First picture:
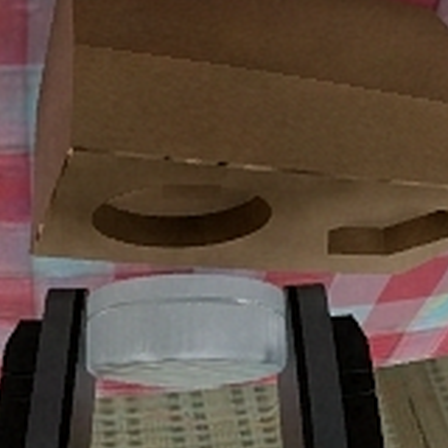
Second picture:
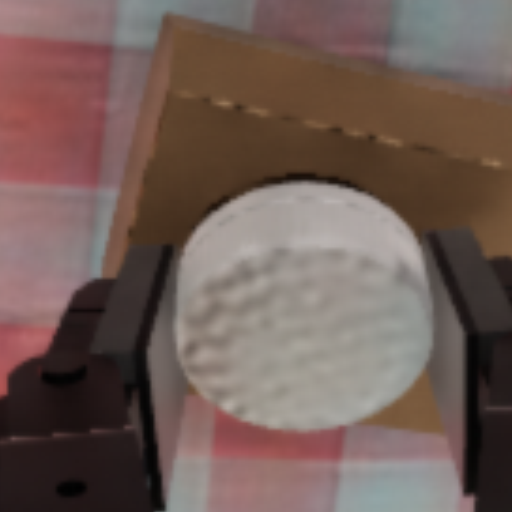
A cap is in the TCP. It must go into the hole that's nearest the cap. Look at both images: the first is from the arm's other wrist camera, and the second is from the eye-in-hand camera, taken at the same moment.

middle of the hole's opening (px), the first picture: (181, 220)
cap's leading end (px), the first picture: (186, 301)
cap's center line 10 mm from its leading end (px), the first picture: (186, 356)
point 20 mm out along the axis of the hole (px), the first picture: (184, 312)
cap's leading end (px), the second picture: (302, 284)
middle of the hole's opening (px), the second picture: (296, 269)
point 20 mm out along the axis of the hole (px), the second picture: (303, 350)
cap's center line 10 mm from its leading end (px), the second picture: (304, 328)
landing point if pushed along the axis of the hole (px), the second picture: (294, 201)
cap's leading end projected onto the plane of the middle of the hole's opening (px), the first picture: (182, 195)

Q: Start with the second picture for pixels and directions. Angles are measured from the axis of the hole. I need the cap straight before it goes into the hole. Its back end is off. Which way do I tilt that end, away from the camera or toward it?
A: Away from the camera.

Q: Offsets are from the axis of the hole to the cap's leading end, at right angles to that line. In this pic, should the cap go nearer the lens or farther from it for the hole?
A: Farther

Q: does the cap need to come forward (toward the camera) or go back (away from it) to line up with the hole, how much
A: back, 14 mm

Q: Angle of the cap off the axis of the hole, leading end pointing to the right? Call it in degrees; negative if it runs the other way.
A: 1.1

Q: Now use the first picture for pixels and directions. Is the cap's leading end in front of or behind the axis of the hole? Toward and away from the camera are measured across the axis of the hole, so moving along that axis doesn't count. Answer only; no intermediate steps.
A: in front
